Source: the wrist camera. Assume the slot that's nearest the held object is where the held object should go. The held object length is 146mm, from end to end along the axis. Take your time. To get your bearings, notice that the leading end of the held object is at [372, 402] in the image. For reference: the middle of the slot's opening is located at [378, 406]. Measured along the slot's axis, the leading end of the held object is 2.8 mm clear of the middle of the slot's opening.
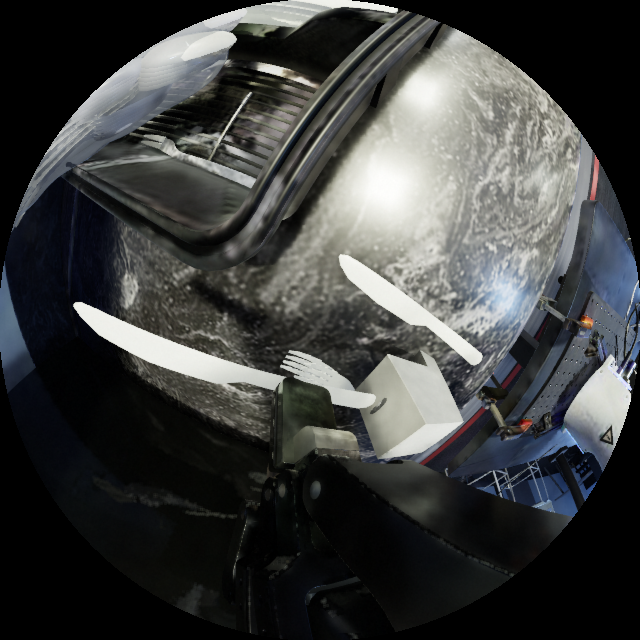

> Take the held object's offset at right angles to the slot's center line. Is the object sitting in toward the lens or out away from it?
out
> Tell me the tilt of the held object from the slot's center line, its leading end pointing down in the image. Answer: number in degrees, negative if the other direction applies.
0
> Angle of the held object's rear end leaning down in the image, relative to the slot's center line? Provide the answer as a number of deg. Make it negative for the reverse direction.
0
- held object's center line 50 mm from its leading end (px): [287, 387]
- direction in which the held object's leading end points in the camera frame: [0.84, 0.32, 0.43]
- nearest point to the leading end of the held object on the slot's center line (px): [374, 406]
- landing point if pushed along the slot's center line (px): [376, 403]
